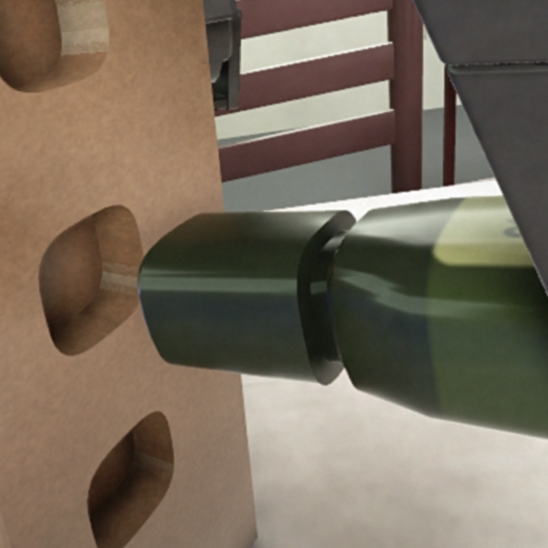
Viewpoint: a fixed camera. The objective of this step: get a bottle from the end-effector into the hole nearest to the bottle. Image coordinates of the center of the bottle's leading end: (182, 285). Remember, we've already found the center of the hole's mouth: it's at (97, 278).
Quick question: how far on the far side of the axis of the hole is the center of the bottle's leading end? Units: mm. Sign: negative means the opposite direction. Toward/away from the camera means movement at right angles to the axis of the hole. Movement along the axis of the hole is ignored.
-1.0
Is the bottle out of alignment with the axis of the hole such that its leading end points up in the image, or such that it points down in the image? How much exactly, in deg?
down, 5°
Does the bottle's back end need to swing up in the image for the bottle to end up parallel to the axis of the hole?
no
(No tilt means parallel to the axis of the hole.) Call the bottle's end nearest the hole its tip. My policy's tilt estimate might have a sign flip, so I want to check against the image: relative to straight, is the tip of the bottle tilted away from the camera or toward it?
The tip is tilted away from the camera.
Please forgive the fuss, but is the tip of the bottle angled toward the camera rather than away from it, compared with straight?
No
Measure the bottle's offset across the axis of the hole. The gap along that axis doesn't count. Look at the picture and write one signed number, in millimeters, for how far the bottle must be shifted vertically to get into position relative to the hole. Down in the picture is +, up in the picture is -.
+1.5 mm
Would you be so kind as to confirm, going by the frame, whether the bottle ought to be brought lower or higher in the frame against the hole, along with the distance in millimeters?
Lower, 1.5 mm
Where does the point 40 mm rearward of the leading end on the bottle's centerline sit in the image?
(466, 302)
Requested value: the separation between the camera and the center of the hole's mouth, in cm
10.7 cm
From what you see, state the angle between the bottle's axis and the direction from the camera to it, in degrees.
53°
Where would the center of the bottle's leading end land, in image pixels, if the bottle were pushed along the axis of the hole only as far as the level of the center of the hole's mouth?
(95, 269)
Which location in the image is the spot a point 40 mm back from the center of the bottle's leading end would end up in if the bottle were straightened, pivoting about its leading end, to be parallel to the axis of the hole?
(468, 337)
